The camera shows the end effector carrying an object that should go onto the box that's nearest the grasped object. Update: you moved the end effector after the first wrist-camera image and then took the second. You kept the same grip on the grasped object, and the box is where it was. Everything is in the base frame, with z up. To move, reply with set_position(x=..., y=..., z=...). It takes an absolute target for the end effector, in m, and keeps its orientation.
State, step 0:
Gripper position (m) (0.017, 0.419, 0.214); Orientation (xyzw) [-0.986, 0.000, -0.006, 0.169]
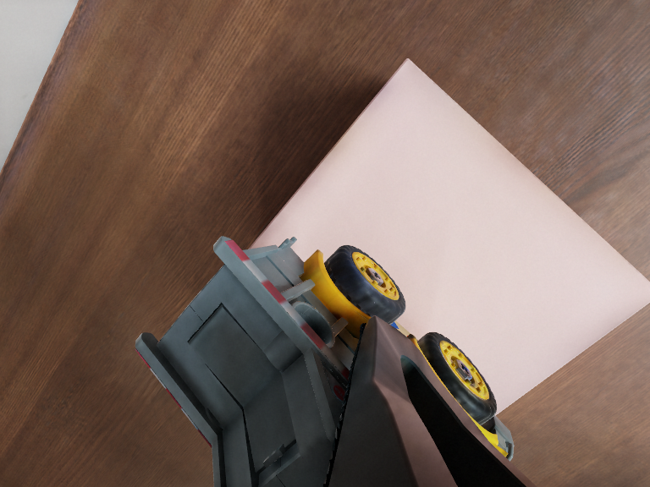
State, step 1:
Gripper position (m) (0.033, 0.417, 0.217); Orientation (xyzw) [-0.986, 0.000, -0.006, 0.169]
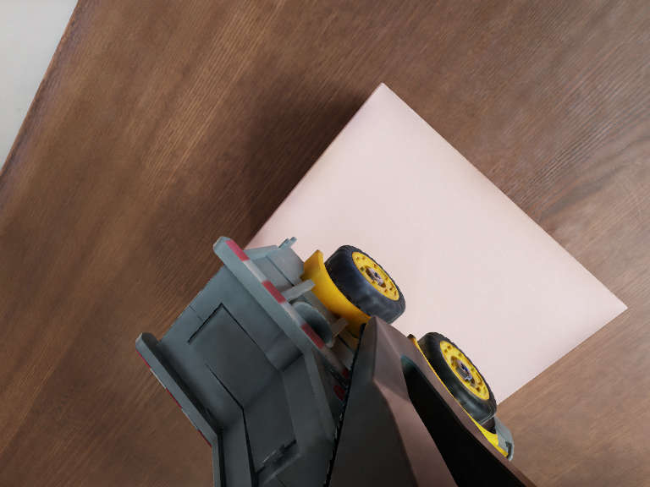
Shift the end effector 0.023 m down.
set_position(x=0.033, y=0.417, z=0.194)
